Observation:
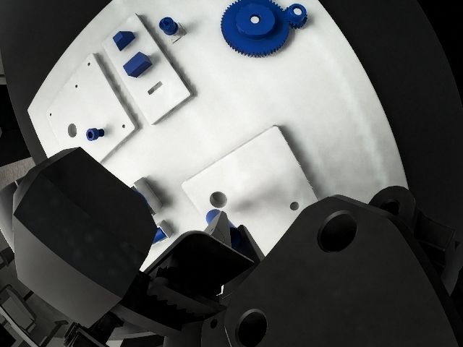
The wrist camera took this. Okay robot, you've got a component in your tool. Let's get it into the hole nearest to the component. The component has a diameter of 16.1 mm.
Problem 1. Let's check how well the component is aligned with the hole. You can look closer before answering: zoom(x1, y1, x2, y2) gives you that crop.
zoom(170, 170, 270, 270)
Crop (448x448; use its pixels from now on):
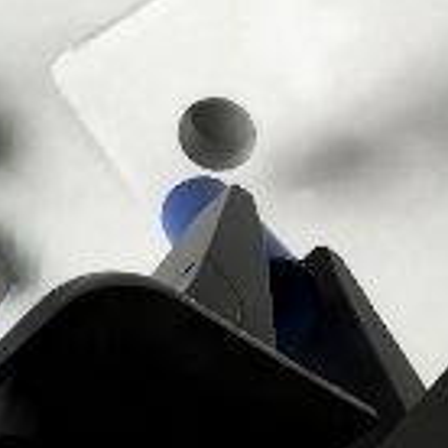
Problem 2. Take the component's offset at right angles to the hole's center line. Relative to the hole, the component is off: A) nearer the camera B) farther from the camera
B
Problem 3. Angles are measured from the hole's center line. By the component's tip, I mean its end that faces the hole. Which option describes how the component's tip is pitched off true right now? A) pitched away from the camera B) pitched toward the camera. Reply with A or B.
A
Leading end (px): (200, 214)
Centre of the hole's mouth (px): (217, 135)
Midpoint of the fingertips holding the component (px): (257, 234)
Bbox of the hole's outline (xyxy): [178, 98, 257, 171]
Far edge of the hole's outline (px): (205, 168)
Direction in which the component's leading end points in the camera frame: [-0.29, -0.09, 0.95]
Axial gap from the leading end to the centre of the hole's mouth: 18.3 mm
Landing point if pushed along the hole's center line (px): (213, 174)
